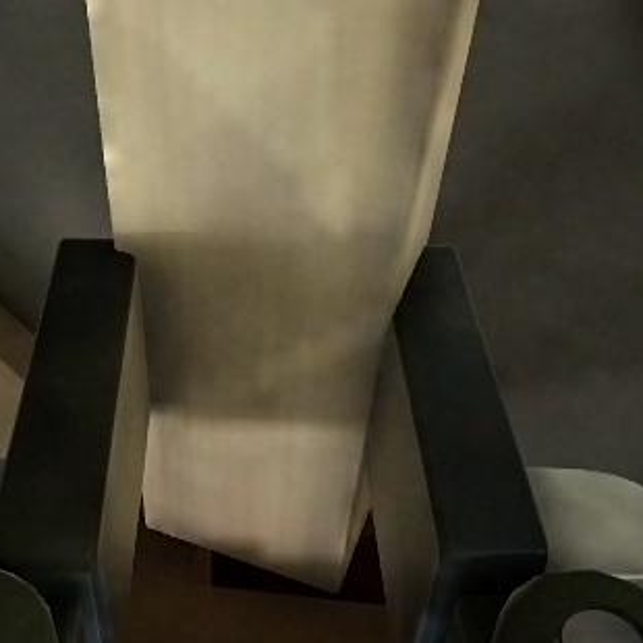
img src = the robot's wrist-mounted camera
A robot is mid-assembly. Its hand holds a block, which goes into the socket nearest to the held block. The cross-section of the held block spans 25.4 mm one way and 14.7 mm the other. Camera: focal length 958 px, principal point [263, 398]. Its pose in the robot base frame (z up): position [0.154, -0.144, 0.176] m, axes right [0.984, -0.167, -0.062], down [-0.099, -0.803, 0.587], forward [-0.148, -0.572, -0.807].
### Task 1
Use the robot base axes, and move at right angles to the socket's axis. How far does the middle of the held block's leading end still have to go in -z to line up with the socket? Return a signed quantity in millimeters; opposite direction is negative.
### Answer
0
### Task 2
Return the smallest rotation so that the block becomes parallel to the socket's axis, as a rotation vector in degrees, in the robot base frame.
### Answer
[-14, 3, 2]
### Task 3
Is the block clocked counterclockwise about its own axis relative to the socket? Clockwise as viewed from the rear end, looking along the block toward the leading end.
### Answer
No
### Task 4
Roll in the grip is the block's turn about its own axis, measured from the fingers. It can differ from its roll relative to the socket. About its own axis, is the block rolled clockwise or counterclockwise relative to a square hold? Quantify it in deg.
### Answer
Clockwise, 22.2 deg
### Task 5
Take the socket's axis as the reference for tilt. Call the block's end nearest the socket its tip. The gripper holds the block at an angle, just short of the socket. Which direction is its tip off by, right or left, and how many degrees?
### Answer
Left, 1.6 degrees
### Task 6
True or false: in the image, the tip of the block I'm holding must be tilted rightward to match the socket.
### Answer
True
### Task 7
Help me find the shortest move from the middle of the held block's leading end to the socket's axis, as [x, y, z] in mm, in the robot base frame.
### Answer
[5.3, -1.0, -0.3]
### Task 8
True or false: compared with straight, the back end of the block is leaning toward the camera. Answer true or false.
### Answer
true
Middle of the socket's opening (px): [301, 548]
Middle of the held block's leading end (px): [260, 514]
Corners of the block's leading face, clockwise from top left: [191, 441], [372, 501], [337, 596], [144, 528]
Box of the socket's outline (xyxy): [186, 496, 406, 607]
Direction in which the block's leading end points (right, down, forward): [-0.03, 0.64, 0.77]
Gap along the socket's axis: 6 mm
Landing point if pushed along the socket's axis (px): [259, 547]
